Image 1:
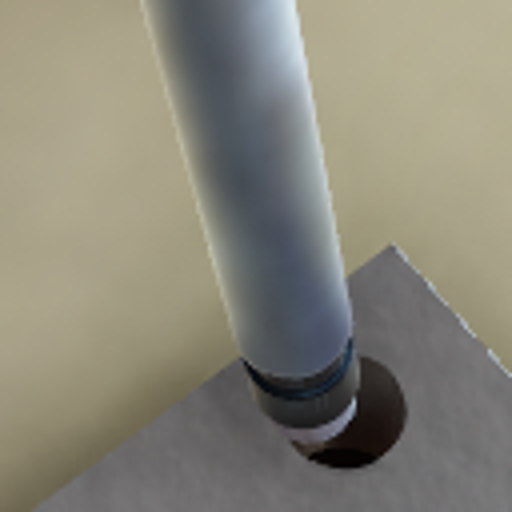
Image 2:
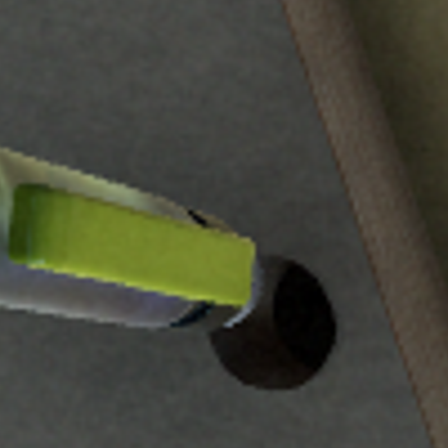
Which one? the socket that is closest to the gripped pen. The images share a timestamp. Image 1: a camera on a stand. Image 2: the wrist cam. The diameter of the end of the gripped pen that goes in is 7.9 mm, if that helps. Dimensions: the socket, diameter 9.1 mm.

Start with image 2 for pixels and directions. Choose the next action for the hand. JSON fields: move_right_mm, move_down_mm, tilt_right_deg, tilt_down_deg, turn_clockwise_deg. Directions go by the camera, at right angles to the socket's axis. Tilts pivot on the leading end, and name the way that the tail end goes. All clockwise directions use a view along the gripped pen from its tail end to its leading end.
{"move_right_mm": 1.3, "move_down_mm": 3.2, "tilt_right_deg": 1, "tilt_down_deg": 5, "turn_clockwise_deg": 0}
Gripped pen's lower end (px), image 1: (310, 402)
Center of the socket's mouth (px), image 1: (343, 410)
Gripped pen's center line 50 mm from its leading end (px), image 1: (248, 133)
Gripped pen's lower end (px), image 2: (217, 277)
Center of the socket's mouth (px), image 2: (269, 322)
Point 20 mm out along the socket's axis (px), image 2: (194, 334)
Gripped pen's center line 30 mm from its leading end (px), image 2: (78, 245)
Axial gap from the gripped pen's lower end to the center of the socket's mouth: 8 mm
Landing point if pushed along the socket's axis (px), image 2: (247, 274)
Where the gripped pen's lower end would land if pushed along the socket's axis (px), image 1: (310, 442)
